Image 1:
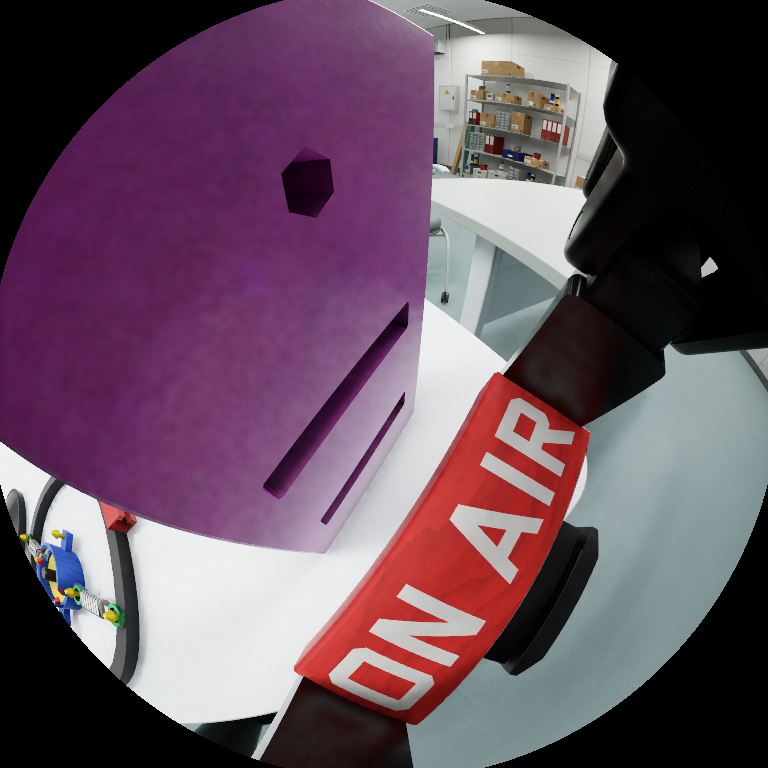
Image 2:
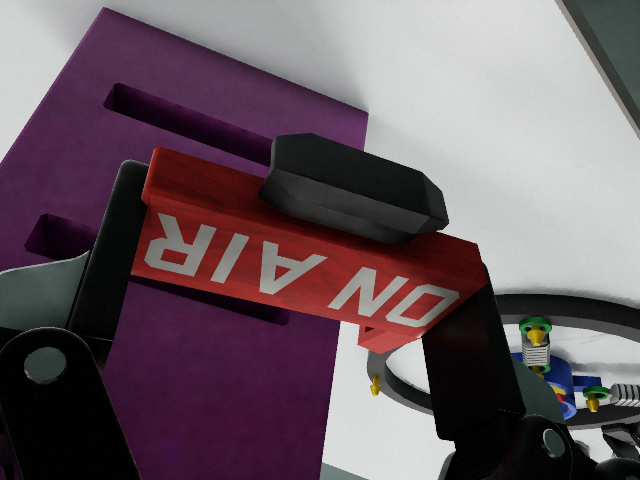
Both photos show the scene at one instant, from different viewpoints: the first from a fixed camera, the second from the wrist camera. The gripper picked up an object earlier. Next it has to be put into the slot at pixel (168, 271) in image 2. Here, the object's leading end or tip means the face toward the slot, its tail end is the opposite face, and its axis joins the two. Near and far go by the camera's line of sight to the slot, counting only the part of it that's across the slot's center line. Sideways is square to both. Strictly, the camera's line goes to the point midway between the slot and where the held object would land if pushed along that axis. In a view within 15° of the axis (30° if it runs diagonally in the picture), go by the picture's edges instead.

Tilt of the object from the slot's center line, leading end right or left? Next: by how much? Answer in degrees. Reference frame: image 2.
left, 2°

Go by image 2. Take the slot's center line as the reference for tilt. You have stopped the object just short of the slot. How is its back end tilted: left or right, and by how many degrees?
Right, 2°

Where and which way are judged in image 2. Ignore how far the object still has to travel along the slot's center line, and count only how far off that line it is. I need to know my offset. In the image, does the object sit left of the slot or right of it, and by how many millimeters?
Right of it, 29 mm

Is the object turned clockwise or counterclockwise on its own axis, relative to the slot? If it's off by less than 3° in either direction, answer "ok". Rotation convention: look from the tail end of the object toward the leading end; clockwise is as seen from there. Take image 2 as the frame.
counterclockwise

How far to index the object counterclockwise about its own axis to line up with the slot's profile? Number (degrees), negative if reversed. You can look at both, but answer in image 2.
-7

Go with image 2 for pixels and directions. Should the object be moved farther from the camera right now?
Yes

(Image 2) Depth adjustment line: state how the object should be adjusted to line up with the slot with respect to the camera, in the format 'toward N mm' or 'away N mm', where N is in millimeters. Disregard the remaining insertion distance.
away 7 mm

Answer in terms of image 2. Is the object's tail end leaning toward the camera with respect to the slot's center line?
no

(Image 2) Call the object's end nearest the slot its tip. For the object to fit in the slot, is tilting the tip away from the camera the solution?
Yes
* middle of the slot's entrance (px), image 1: (350, 387)
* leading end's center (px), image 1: (402, 526)
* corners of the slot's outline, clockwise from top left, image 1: (408, 300), (408, 326), (280, 500), (260, 488)
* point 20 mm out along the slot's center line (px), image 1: (412, 416)
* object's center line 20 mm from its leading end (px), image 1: (487, 573)
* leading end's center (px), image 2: (286, 289)
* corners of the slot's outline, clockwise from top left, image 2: (43, 211), (294, 289), (287, 327), (21, 249)
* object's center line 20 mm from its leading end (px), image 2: (321, 241)
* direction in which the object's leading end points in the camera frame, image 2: [-0.42, 0.58, 0.70]
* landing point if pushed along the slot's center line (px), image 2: (253, 334)
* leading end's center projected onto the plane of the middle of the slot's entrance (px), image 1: (275, 449)

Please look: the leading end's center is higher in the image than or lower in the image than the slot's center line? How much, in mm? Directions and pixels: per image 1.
lower, 23 mm

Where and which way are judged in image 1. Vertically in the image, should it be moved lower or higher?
Higher
